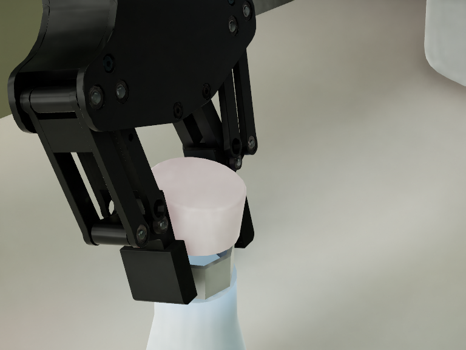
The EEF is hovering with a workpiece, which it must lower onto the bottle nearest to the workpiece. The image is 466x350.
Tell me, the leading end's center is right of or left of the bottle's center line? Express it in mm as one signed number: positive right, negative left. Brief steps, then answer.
Leading end at (190, 226), bottle at (195, 241)
Gap along the axis ≈ 5.7 mm
Pushed straight on, it lands at (190, 240)
Its miss has a component of 4.9 px left
Scale that way ≈ 3.27 px/mm
Offset = 4.9 / 3.27 = 1.5 mm
=> -1.5
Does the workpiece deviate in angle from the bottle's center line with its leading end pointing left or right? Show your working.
Leading end at (190, 226)
10 mm back along its center line: (194, 198)
If it were straight, that would be at (190, 201)
The difference has a component of 4.2 px right
At about 3.38 px/mm, that's 4.2 / 3.38 = 1.2 mm
Its rear end leans asin(1.2 / 10) = 7° that way, so its leading end points left
=> Left
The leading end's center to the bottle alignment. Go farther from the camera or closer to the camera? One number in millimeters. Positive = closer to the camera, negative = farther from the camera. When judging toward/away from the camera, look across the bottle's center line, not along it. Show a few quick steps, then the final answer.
Leading end at (190, 226), bottle at (195, 241)
Gap along the axis ≈ 5.7 mm
Pushed straight on, it lands at (190, 240)
Its miss has a component of 1.3 px farther from the camera
Scale that way ≈ 2.21 px/mm
Offset = 1.3 / 2.21 = 0.6 mm
=> +0.6
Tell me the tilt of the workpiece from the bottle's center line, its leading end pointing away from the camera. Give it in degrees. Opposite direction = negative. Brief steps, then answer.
Leading end at (190, 226)
10 mm back along its center line: (194, 198)
If it were straight, that would be at (190, 201)
The difference has a component of 2.7 px farther from the camera
At about 2.17 px/mm, that's 2.7 / 2.17 = 1.2 mm
Its rear end leans asin(1.2 / 10) = 7° that way, so its leading end points closer to the camera
=> -7
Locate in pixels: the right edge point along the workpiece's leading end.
(239, 231)
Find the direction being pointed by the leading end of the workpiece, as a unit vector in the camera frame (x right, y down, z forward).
[-0.14, 0.85, 0.51]
